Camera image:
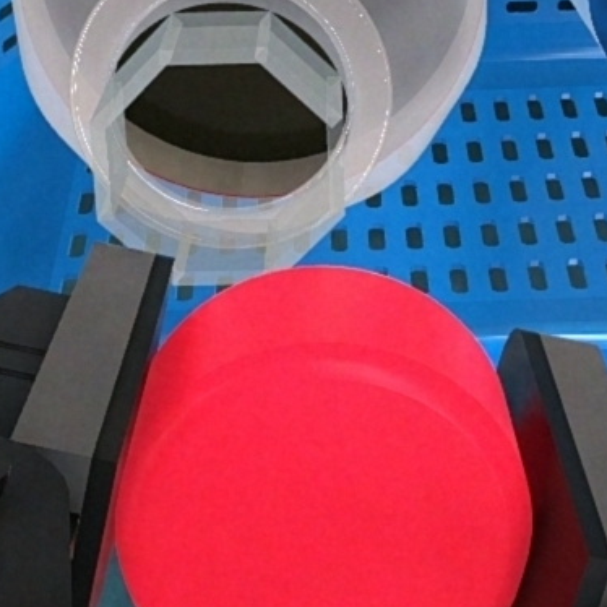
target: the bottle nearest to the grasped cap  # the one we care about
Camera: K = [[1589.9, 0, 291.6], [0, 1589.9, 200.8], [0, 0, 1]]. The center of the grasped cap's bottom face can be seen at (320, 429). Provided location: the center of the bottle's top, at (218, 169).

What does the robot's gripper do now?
Shift the grasped cap 10.1 mm left and 13.1 mm towards the camera. Then push it straight on.
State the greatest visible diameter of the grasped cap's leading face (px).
369 px
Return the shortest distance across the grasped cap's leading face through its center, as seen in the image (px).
326 px
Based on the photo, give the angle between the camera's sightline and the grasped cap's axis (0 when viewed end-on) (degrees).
29°
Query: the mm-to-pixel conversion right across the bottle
11.2
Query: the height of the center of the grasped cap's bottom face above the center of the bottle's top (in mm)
22.3 mm
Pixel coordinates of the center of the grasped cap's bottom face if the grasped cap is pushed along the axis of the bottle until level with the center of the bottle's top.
(319, 310)
